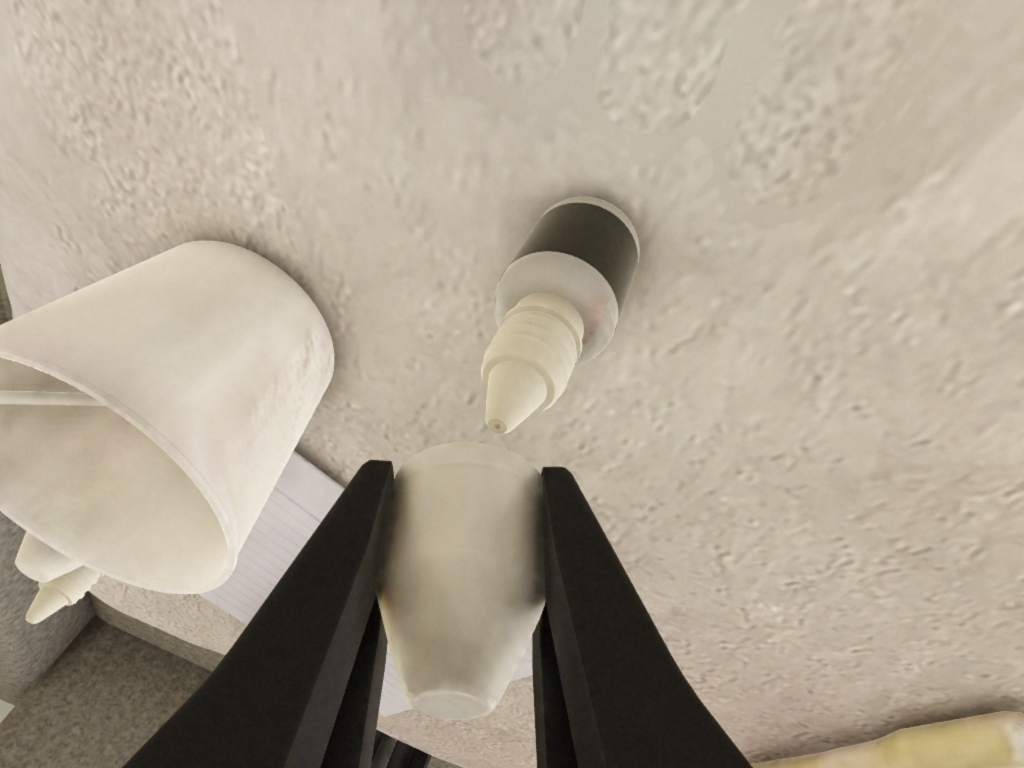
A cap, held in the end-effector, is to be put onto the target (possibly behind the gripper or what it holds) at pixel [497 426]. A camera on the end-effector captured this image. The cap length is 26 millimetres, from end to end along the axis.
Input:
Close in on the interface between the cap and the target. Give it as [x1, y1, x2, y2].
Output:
[120, 348, 540, 768]
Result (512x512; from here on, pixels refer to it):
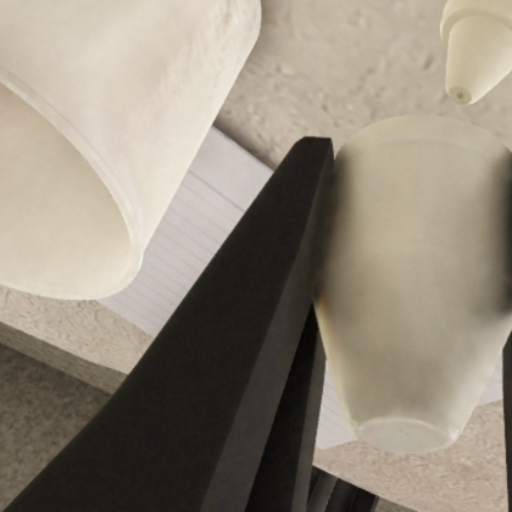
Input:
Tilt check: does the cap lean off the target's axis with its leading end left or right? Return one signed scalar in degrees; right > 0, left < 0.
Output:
-15
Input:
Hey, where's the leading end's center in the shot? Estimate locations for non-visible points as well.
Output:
(427, 176)
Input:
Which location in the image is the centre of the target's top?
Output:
(460, 95)
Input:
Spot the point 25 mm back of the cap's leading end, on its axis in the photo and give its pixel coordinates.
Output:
(404, 425)
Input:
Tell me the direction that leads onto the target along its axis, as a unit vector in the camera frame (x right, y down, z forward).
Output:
[0.28, -0.61, 0.74]
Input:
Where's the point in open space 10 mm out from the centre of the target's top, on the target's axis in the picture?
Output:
(432, 157)
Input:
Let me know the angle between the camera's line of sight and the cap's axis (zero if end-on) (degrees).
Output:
52°
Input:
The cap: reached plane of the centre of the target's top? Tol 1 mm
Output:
no
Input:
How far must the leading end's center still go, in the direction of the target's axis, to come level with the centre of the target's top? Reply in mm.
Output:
12.5 mm
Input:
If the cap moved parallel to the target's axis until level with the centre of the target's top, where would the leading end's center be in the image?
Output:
(463, 97)
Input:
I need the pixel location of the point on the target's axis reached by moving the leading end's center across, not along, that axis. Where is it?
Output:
(425, 174)
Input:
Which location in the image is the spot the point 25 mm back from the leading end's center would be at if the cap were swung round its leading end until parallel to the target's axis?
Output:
(326, 406)
